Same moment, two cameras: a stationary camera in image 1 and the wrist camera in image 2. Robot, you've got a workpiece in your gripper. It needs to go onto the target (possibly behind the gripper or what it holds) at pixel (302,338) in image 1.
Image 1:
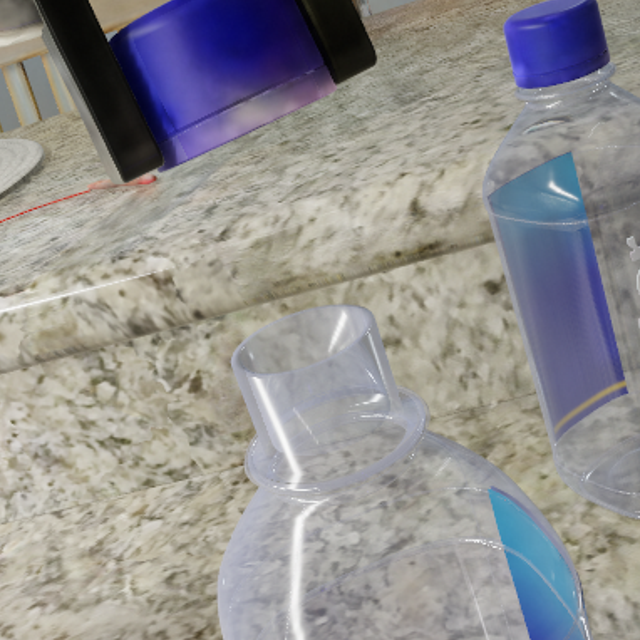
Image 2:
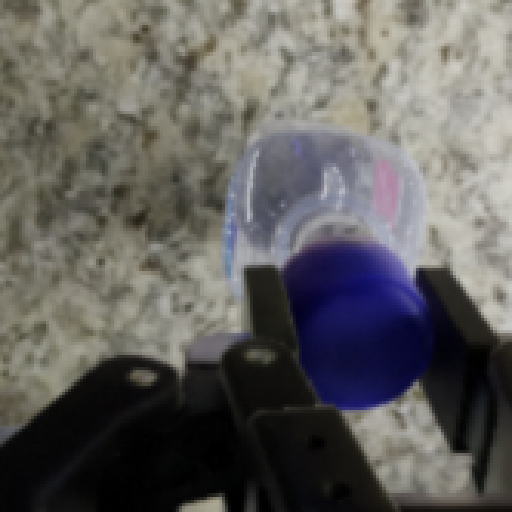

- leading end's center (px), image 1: (248, 131)
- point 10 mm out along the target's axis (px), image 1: (283, 285)
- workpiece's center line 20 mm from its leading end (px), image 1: (192, 11)
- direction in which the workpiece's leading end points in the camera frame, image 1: [0.42, 0.89, 0.18]
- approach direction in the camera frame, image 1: [0.31, 0.88, 0.36]
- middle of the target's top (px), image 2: (338, 263)
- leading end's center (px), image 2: (340, 301)
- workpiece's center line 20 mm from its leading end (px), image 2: (357, 347)
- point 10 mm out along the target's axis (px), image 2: (342, 271)
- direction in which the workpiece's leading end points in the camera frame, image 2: [-0.01, -0.41, 0.91]
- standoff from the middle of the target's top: 35.5 mm
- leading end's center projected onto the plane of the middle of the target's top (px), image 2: (325, 267)
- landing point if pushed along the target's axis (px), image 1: (317, 329)
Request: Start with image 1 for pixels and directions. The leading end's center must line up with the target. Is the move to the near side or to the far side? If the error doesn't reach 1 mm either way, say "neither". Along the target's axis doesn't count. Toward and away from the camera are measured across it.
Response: near side
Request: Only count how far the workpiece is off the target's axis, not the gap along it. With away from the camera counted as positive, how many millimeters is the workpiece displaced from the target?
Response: 1.7 mm
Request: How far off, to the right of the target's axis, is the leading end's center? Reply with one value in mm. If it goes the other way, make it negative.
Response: 2.9
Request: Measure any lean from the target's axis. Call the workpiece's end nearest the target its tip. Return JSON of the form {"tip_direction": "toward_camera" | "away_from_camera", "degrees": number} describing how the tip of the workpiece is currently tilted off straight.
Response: {"tip_direction": "toward_camera", "degrees": 11}
